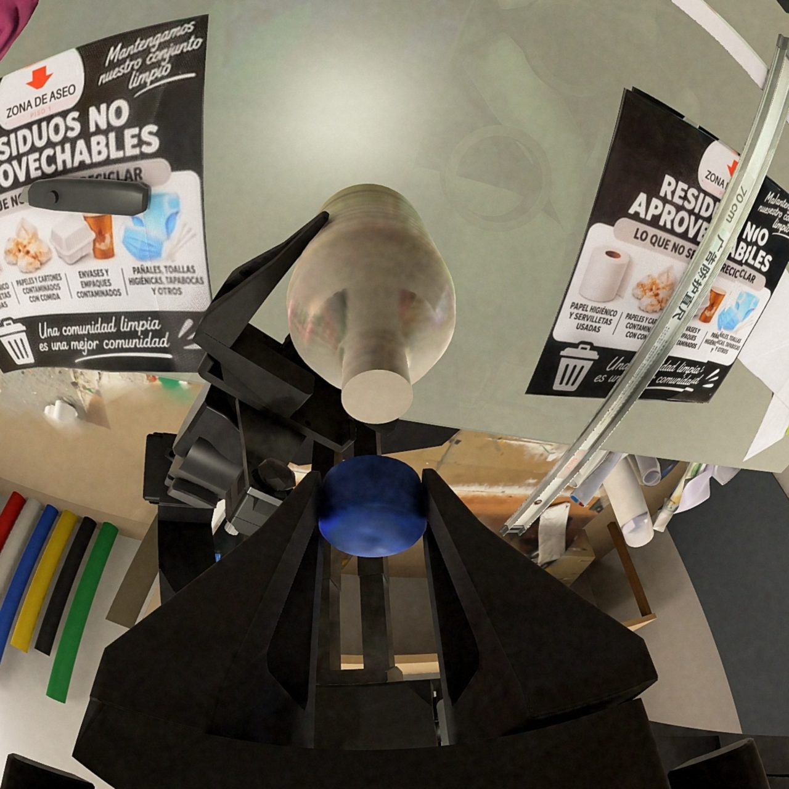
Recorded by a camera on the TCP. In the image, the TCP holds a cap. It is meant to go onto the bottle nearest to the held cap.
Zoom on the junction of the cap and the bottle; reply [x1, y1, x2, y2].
[180, 310, 450, 580]
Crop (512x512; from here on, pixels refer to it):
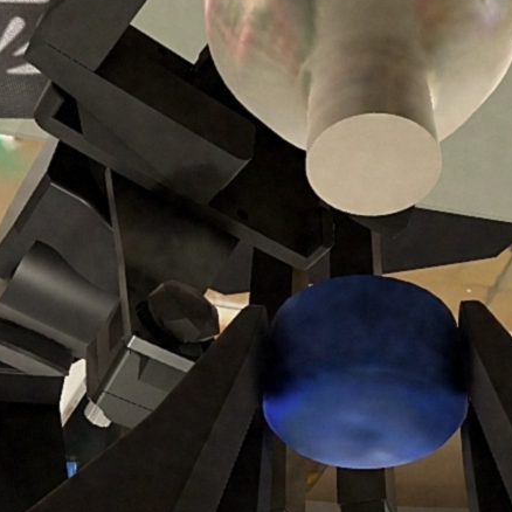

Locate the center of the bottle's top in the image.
(374, 167)

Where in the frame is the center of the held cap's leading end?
(364, 340)

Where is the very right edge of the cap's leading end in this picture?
(458, 335)

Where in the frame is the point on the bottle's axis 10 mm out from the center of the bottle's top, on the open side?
(376, 207)

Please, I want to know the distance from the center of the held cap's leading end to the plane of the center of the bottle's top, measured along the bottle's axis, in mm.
33.3

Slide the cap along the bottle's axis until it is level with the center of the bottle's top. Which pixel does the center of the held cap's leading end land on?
(357, 188)

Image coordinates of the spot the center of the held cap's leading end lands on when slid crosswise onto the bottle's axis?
(384, 319)

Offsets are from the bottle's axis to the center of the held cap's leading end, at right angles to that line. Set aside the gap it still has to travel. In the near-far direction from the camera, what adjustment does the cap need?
Move it nearer the camera.

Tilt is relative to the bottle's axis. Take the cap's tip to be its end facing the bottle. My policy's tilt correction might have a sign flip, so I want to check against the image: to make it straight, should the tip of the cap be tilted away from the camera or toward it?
The tip should be tilted toward the camera.

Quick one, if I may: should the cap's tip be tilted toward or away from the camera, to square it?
Toward

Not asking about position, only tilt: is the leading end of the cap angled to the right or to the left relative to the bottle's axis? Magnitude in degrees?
1.3° right
